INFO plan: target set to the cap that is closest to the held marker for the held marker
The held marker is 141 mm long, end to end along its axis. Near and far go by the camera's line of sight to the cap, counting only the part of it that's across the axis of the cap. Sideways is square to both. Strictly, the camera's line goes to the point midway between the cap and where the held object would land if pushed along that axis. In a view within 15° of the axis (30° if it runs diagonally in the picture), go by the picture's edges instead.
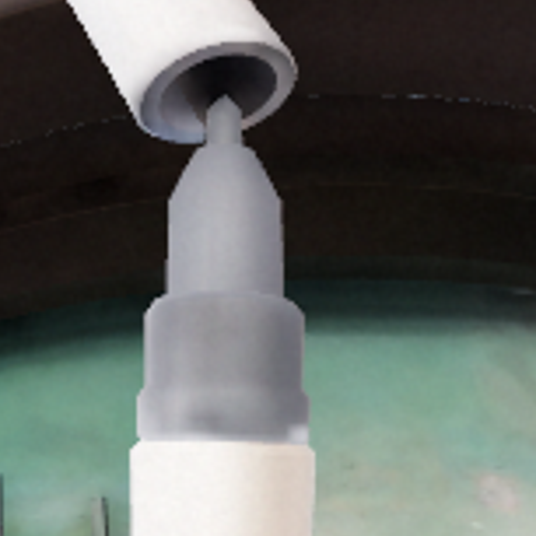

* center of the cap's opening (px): (218, 94)
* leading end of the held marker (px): (224, 97)
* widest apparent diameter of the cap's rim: 123 px
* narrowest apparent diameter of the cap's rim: 70 px
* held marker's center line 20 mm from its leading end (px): (225, 288)
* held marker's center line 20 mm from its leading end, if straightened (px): (316, 262)
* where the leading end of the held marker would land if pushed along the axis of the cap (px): (222, 95)
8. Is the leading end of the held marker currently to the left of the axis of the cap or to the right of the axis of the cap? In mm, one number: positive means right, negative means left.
0
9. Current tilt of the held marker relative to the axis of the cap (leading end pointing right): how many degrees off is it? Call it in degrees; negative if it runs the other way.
+24
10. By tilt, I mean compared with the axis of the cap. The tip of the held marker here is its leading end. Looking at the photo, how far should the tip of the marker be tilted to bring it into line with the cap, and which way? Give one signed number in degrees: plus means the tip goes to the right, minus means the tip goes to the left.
-24°
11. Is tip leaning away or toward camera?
toward
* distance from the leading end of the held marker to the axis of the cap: 0 mm
